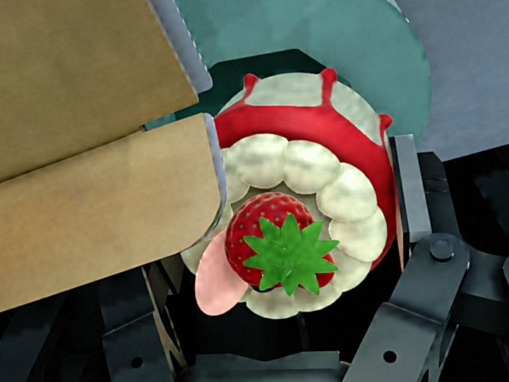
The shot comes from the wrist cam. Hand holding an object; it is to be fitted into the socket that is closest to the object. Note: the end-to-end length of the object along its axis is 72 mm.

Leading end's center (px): [294, 166]
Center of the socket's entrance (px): [263, 136]
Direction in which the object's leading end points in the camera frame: [0.14, -0.48, 0.87]
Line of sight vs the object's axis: 27.6 deg
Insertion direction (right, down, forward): [-0.13, -0.69, 0.71]
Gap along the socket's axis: 20.5 mm
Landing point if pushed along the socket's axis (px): [284, 128]
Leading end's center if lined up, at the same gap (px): [271, 174]
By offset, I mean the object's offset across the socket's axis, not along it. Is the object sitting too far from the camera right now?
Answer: No
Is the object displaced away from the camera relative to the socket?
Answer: No
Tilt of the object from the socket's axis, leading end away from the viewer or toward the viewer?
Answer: Away
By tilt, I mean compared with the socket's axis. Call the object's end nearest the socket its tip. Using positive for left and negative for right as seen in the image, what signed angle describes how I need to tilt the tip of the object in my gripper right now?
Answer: 12.2°
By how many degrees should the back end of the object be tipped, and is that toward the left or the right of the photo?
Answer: 12.2°, toward the right.
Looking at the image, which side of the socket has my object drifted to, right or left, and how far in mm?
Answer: Right, 8.0 mm
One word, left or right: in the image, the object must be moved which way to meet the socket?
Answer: left
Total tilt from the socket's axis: 22.0 deg
